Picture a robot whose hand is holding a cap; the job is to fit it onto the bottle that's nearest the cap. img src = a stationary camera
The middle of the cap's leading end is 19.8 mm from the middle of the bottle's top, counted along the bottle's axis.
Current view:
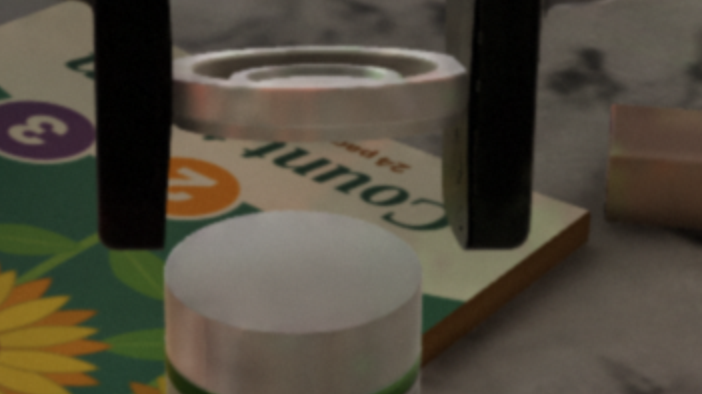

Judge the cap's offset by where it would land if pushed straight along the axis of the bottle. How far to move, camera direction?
2 mm away from the camera.
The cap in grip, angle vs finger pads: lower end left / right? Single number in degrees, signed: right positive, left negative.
1
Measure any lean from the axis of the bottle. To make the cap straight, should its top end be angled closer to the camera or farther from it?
It should be angled closer to the camera.
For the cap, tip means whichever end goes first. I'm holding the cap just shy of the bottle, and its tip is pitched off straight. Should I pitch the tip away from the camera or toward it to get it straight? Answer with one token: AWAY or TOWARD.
AWAY
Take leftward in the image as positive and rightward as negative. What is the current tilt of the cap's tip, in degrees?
-2°
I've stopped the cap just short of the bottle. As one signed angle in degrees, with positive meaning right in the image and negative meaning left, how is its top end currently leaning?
-2°
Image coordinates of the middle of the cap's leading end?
(316, 118)
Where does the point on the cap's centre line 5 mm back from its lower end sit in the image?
(316, 73)
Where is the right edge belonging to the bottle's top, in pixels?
(424, 270)
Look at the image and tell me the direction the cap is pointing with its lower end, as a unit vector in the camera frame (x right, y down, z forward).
[-0.01, 0.98, 0.21]
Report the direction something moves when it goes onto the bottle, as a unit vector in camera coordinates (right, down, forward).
[-0.08, 0.88, 0.47]
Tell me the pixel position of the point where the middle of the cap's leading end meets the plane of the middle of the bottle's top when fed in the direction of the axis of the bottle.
(314, 277)
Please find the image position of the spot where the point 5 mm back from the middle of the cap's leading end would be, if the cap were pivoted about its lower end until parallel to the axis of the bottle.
(317, 76)
